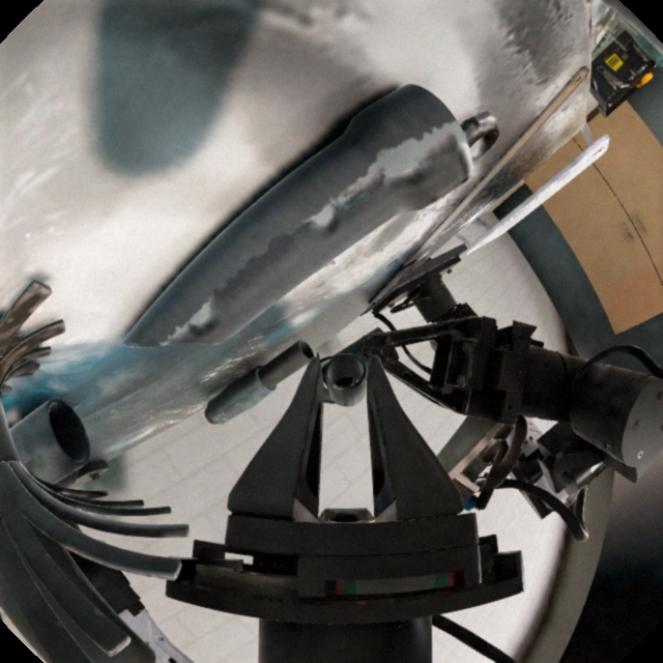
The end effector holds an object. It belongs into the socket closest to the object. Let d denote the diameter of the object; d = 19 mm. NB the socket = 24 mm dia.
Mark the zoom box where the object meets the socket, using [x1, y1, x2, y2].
[280, 320, 420, 460]
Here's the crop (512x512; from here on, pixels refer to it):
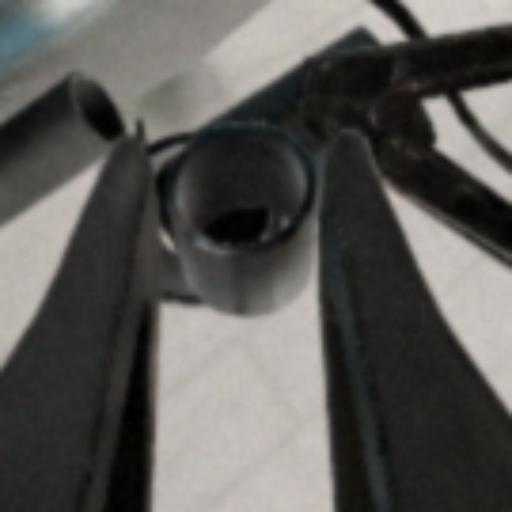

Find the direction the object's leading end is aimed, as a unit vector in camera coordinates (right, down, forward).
[0.09, 0.55, 0.83]

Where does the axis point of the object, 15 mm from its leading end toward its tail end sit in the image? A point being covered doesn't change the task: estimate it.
(243, 215)

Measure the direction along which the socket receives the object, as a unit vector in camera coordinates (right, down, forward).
[0.06, 0.10, 0.99]

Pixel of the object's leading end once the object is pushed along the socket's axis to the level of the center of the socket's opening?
(249, 250)

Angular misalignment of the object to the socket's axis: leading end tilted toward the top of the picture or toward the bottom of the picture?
Down

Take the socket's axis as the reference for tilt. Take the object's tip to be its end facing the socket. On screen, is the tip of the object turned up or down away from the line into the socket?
down

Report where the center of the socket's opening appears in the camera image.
(194, 220)

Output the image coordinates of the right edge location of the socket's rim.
(272, 220)

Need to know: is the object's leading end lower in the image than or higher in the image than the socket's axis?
Lower

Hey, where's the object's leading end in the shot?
(248, 258)

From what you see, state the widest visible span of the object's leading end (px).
132

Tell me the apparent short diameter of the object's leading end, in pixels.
120

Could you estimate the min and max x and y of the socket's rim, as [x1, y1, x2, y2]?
[116, 143, 271, 297]
